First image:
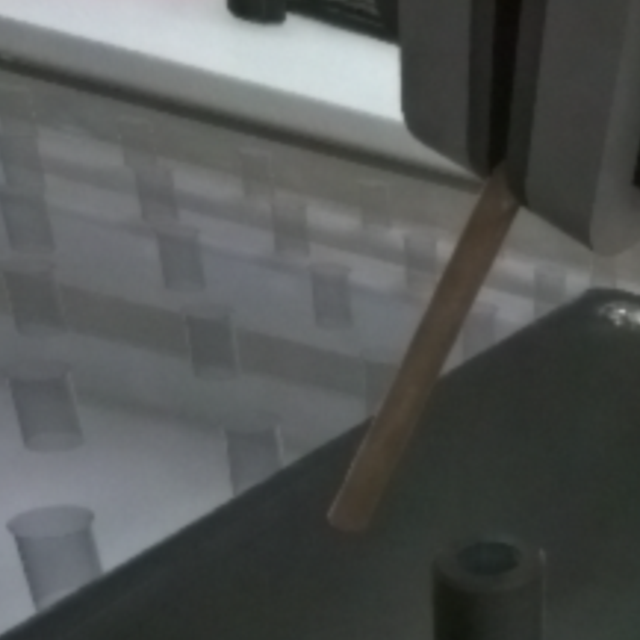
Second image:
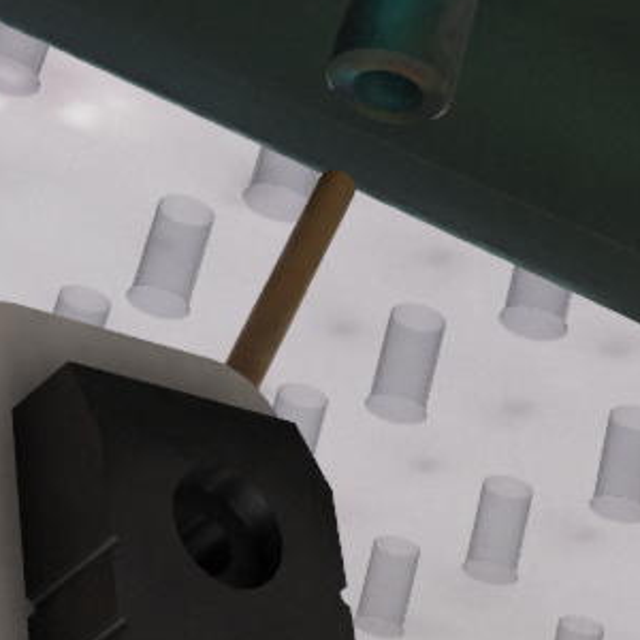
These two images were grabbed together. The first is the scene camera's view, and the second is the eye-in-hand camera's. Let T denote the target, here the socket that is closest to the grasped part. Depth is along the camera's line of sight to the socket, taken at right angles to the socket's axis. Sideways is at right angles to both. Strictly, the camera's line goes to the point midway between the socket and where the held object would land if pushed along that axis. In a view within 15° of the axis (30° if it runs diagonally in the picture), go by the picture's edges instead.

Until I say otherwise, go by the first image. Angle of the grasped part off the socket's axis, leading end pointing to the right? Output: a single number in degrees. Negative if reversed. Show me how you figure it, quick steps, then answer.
Leading end at [345, 523]
20 mm back along its center line: [456, 293]
If it were straight, that would be at [322, 267]
The difference has a component of 132.8 px to the right
At about 17.53 px/mm, that's 132.8 / 17.53 = 7.6 mm
Its tail end leans asin(7.6 / 20) = 22° that way, so its leading end points to the left
So: -22
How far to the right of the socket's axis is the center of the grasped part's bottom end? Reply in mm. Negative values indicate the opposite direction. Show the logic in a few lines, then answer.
Leading end at [345, 523], socket at [489, 558]
Gap along the axis ≈ 1.6 mm
Pushed straight in, it lands at [347, 541]
Its miss has a component of 141.3 px to the left
Scale that way ≈ 15.26 px/mm
Offset = 141.3 / 15.26 = 9.3 mm
So: -9.3
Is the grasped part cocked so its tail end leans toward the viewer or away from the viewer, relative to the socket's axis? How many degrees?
3° away
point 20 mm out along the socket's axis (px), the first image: [488, 319]
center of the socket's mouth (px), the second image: [387, 91]
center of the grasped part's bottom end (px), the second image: [338, 183]
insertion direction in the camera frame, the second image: [0.22, -0.82, 0.53]
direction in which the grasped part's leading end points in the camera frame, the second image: [0.27, -0.54, 0.79]
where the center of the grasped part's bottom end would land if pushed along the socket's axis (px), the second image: [344, 162]
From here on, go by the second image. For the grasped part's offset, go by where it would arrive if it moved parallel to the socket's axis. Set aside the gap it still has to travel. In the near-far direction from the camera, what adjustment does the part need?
Move it nearer the camera.
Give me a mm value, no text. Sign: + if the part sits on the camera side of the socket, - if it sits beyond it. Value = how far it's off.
-9.8
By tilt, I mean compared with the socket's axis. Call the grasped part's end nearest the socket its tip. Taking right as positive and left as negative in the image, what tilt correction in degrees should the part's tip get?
-7°
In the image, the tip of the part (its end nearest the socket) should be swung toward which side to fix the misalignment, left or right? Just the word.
left
